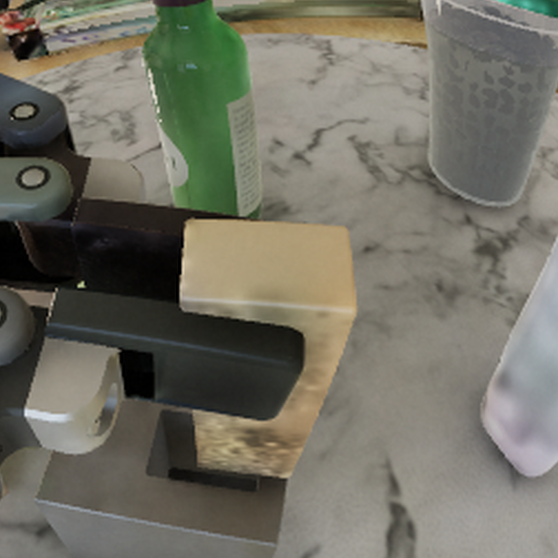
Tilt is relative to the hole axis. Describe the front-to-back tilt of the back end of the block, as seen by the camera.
Leaning toward the camera

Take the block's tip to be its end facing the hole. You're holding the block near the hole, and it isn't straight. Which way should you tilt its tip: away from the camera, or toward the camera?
toward

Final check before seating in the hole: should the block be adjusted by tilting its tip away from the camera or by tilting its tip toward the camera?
It should be adjusted by tilting its tip 9° toward the camera.

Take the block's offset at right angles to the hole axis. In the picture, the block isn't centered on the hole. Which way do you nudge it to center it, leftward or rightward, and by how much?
Leftward, 10.7 mm

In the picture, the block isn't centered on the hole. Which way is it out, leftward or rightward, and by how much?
Rightward, 10.7 mm

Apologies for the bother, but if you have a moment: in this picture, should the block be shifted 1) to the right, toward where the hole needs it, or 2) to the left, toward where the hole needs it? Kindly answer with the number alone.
2
